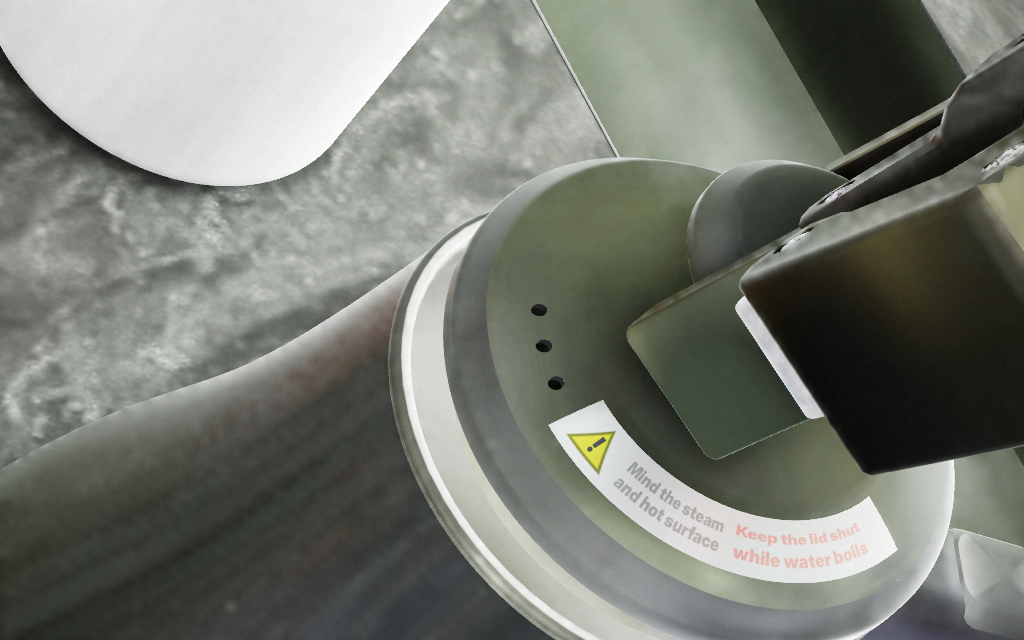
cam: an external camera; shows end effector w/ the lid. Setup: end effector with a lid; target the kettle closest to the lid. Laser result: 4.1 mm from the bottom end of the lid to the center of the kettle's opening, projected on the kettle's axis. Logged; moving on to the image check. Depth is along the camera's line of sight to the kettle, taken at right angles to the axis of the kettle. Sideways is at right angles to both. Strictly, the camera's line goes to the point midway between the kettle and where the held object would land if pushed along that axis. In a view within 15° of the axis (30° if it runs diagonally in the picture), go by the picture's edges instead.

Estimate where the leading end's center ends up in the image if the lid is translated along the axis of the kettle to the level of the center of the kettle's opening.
(651, 452)
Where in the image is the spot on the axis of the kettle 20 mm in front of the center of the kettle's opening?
(712, 362)
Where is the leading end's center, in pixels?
(666, 438)
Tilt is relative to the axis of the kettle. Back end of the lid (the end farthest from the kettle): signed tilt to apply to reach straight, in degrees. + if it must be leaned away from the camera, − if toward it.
4.0°
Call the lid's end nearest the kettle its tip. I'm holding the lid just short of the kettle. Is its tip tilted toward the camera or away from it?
Away from the camera.
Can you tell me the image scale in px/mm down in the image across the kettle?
6.8
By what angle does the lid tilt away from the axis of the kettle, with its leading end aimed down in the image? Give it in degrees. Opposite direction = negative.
3.8
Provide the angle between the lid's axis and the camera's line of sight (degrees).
43.4 degrees
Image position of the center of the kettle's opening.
(636, 431)
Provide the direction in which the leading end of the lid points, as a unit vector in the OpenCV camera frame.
[-0.42, 0.54, 0.73]
